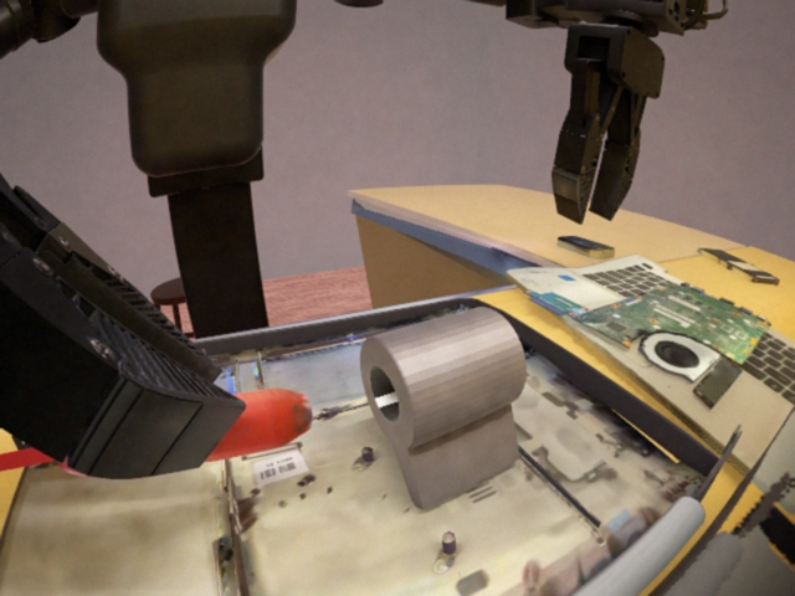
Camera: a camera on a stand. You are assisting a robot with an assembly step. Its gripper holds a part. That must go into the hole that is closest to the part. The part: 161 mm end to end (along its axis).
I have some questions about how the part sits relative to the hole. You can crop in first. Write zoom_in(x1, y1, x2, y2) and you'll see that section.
zoom_in(230, 280, 480, 530)
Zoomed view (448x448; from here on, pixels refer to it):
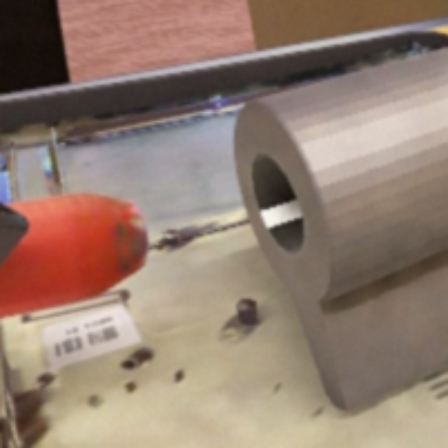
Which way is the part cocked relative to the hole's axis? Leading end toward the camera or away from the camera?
Away
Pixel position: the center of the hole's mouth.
(276, 204)
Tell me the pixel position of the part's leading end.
(137, 229)
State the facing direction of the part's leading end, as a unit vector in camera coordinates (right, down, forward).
[0.77, -0.07, 0.64]
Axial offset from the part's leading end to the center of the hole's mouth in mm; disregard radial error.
31 mm
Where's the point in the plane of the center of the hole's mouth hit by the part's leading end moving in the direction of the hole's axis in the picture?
(272, 188)
